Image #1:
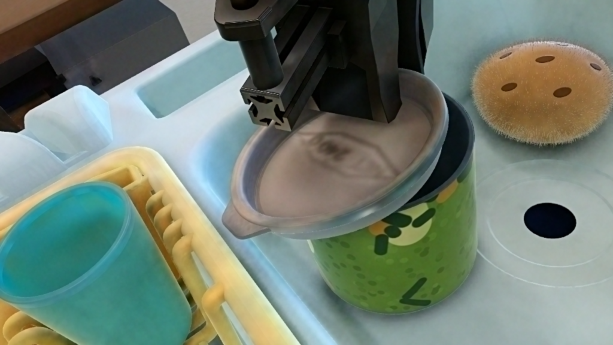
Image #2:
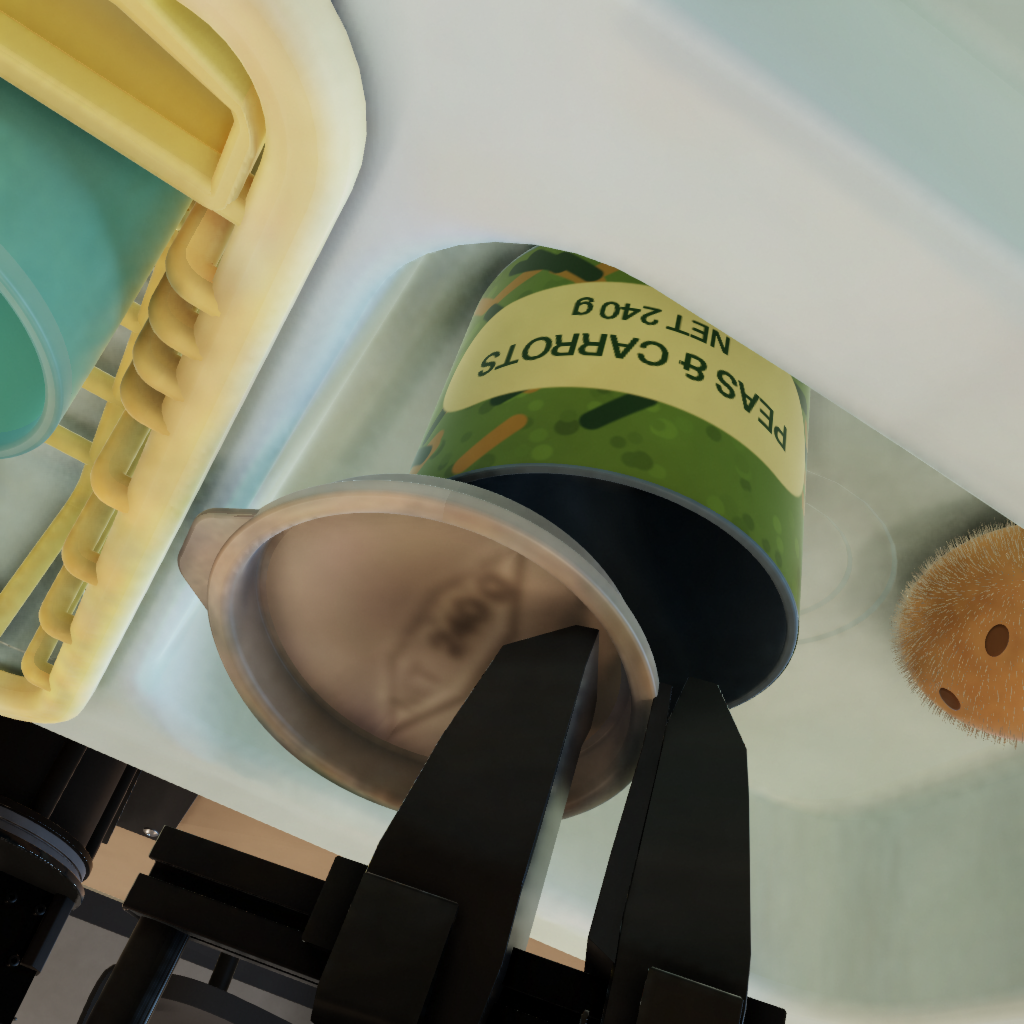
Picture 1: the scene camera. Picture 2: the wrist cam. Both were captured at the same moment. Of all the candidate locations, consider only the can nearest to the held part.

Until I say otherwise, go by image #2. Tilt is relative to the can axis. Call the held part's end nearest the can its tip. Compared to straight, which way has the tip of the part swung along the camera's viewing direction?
Away from the camera
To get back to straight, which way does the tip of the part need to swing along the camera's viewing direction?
Toward the camera
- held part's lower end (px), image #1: (342, 162)
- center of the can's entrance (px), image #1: (371, 140)
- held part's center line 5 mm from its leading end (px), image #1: (336, 149)
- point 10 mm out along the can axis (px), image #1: (366, 116)
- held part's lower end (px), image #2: (443, 634)
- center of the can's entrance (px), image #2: (579, 614)
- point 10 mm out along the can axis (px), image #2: (566, 670)
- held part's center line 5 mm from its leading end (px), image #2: (433, 658)
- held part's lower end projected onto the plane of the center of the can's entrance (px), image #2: (457, 589)
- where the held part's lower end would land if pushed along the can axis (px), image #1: (348, 181)
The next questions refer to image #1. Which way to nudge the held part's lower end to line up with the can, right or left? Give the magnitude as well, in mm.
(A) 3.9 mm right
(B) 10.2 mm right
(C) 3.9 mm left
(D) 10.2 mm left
B
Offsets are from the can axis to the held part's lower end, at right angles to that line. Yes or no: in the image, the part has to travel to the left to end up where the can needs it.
No
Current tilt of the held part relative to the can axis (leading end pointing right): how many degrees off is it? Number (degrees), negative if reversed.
10.3
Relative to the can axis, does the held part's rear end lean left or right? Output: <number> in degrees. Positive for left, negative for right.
10.3
